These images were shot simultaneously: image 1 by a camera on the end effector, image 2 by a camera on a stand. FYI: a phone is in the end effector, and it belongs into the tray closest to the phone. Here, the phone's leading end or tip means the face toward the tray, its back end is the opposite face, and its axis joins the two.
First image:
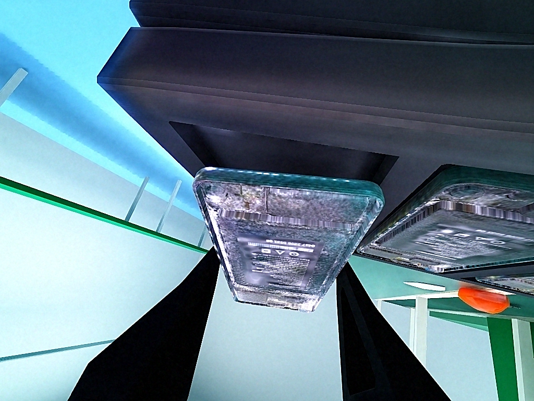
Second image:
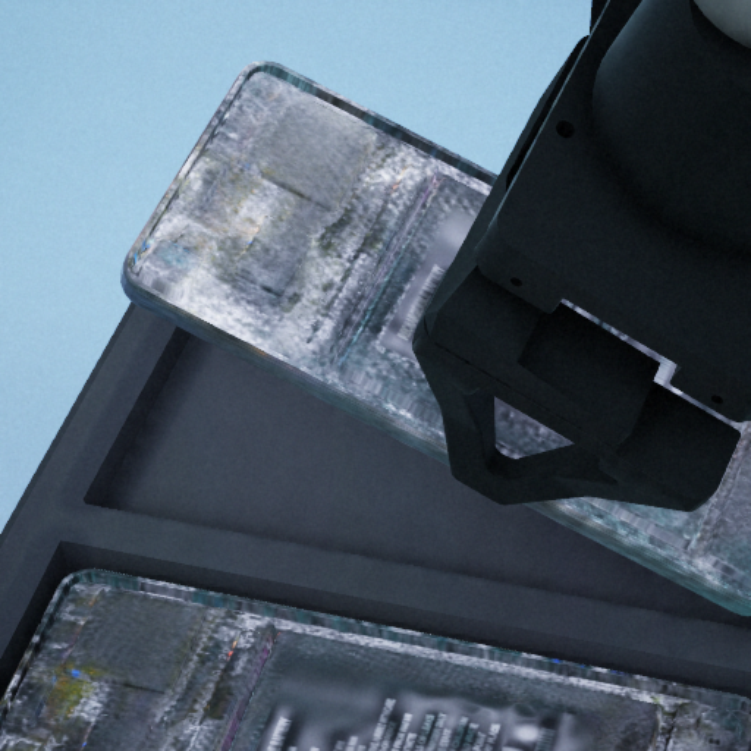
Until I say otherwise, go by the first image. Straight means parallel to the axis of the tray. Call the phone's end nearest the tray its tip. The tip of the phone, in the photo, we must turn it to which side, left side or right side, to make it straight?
right
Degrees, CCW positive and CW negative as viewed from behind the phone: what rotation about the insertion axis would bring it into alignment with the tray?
6°
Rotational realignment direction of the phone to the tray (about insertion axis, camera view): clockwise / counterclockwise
counterclockwise
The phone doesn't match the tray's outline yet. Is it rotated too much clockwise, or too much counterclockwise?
It's rotated too much clockwise.
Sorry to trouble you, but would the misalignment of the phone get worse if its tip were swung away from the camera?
Yes
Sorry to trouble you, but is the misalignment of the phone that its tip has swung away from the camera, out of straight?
Yes
